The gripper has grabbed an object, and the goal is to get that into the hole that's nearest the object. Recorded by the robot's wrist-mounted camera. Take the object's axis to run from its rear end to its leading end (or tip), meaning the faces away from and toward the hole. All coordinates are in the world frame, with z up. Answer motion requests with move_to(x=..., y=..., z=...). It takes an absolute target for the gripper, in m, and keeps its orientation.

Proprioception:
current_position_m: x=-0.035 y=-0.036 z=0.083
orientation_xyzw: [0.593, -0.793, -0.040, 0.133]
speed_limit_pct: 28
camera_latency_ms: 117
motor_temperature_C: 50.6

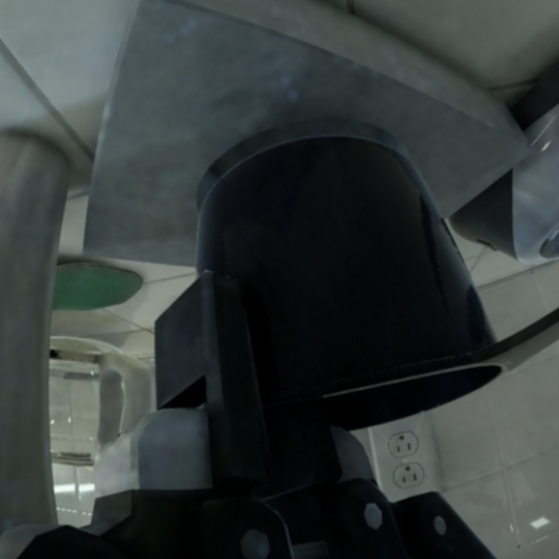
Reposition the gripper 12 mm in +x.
move_to(x=-0.023, y=-0.036, z=0.083)
